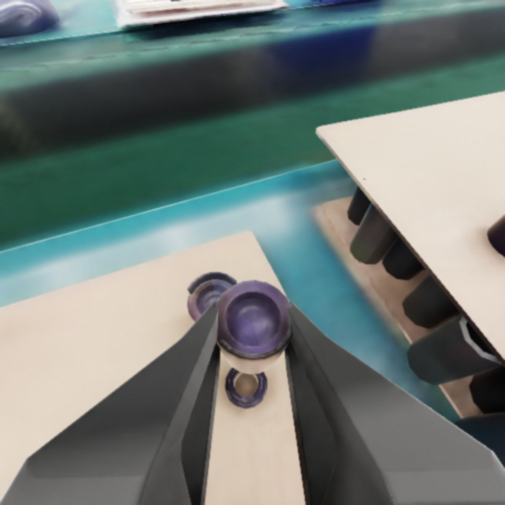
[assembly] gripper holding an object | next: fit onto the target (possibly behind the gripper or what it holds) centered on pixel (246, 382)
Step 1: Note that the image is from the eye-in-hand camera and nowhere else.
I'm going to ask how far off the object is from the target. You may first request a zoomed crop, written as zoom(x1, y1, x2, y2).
zoom(160, 220, 370, 430)
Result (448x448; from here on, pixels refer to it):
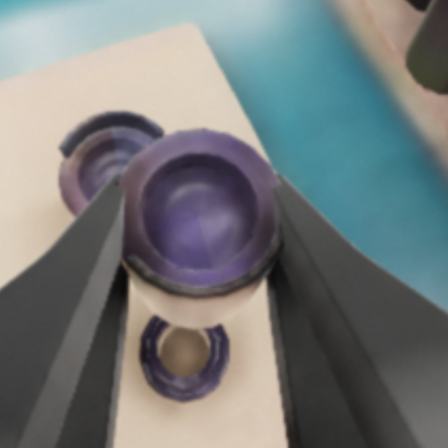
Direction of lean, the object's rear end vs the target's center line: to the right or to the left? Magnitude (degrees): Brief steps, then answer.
Leading end at [196, 258]
30 mm back along its center line: [197, 227]
If it were straight, that would be at [196, 211]
The difference has a component of 1.0 px to the right
At about 5.21 px/mm, that's 1.0 / 5.21 = 0.2 mm
Its rear end leans asin(0.2 / 30) = 0° that way
So: 0 degrees
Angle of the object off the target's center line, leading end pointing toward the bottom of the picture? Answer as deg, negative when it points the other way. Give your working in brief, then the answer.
Leading end at [196, 258]
30 mm back along its center line: [197, 227]
If it were straight, that would be at [196, 211]
The difference has a component of 15.7 px toward the bottom of the picture
At about 5.05 px/mm, that's 15.7 / 5.05 = 3.1 mm
Its rear end leans asin(3.1 / 30) = 6° that way, so its leading end points toward the top of the picture
So: -6
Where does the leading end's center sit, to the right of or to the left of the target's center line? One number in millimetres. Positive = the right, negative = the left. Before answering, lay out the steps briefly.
Leading end at [196, 258], target at [184, 347]
Gap along the axis ≈ 34.6 mm
Pushed straight on, it lands at [195, 295]
Its miss has a component of 10.8 px to the right
Scale that way ≈ 3.61 px/mm
Offset = 10.8 / 3.61 = 3.0 mm
So: 3.0
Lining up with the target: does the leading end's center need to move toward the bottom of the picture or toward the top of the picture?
down
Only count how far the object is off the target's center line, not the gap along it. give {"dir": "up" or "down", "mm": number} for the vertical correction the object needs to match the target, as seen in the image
{"dir": "down", "mm": 13.4}
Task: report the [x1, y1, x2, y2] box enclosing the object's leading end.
[131, 195, 260, 329]
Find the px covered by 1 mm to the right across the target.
3.7
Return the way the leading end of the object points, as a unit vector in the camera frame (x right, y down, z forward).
[-0.01, 0.48, 0.88]
